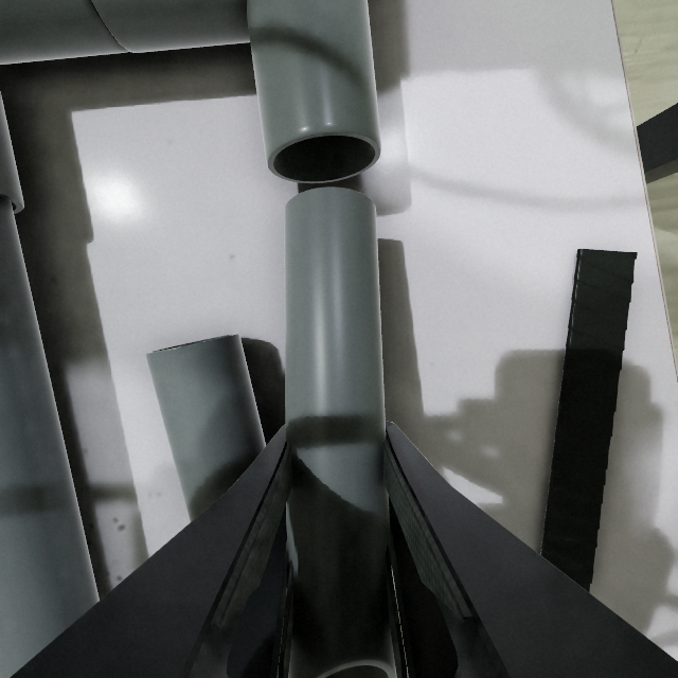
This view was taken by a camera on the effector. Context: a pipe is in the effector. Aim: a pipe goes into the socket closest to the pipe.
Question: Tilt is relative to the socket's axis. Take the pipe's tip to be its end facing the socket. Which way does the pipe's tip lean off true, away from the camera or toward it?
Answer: Away
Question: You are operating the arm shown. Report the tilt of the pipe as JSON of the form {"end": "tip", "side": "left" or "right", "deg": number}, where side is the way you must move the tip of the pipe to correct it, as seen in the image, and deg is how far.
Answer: {"end": "tip", "side": "left", "deg": 5}
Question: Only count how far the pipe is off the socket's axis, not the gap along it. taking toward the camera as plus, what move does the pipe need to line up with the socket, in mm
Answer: +1.6 mm
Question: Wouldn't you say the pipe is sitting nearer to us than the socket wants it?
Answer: No
